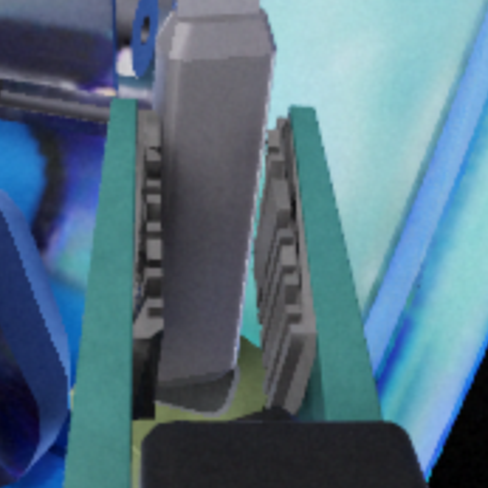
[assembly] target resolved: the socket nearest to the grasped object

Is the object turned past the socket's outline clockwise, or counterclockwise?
counterclockwise
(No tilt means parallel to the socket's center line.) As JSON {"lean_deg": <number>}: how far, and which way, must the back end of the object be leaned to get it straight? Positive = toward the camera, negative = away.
{"lean_deg": 3}
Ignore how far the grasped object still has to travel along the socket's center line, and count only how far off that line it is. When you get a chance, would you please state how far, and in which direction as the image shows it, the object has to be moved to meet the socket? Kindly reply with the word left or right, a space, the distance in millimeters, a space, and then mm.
left 2 mm
